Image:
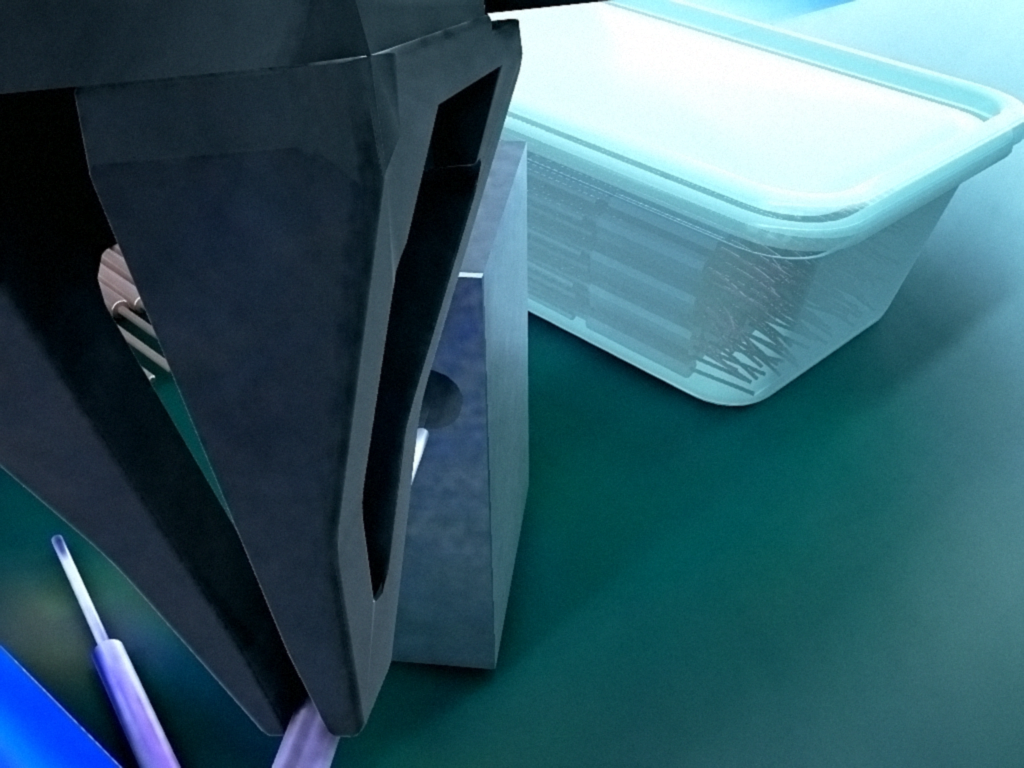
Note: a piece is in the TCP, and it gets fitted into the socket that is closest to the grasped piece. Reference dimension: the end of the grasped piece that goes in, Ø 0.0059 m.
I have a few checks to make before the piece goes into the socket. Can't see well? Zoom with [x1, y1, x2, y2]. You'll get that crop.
[360, 350, 480, 470]
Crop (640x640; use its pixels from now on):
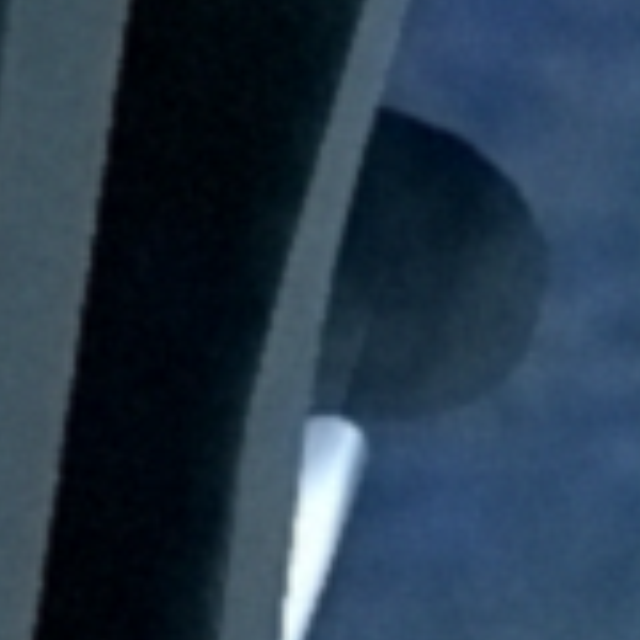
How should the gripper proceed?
It's lined up and straight, so push it straight in.
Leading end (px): [332, 440]
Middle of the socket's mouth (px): [364, 265]
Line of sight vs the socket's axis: 35°
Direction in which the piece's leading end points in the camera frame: [0.12, -0.51, 0.85]
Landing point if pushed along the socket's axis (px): [376, 312]
